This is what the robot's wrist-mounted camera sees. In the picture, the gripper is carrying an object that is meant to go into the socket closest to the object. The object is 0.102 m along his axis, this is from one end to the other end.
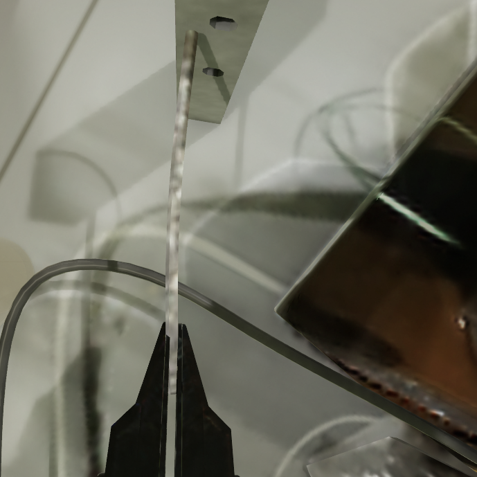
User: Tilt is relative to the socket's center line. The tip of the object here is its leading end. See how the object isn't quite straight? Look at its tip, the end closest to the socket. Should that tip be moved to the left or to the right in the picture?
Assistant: Right
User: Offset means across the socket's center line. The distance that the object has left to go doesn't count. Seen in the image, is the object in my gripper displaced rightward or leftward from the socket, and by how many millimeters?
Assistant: Leftward, 8 mm
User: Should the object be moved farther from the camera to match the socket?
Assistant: No
